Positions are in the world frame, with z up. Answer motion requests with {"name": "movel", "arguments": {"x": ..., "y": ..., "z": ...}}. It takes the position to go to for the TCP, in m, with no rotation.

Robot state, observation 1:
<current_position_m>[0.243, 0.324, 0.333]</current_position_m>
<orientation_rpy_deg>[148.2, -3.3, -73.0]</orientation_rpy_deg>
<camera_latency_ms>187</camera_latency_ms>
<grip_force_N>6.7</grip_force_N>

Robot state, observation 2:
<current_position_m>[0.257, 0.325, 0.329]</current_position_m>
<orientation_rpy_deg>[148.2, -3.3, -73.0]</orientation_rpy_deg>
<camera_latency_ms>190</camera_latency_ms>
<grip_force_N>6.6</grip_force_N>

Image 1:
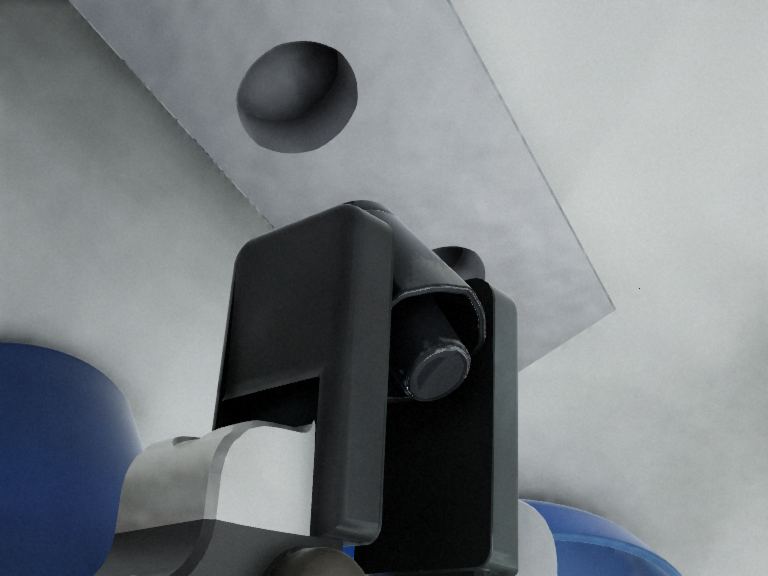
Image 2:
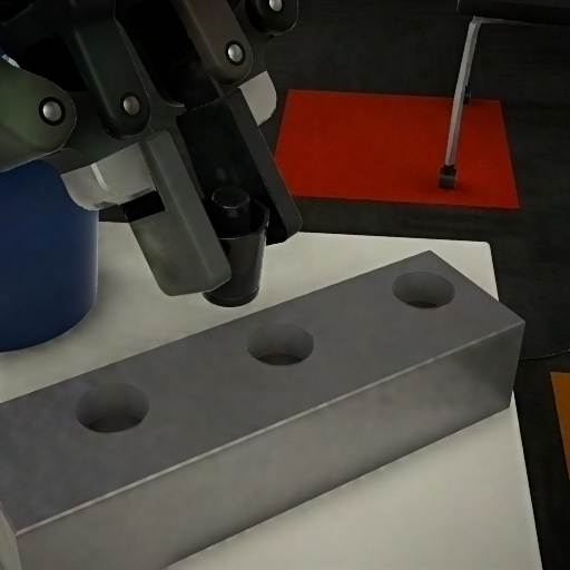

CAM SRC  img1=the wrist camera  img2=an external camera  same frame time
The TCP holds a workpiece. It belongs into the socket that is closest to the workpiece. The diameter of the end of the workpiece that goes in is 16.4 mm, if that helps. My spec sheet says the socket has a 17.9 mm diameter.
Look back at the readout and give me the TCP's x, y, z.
[0.257, 0.325, 0.329]

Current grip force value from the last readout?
6.6 N

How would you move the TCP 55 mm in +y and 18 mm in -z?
{"name": "movel", "arguments": {"x": 0.257, "y": 0.380, "z": 0.311}}

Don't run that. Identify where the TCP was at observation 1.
[0.243, 0.324, 0.333]
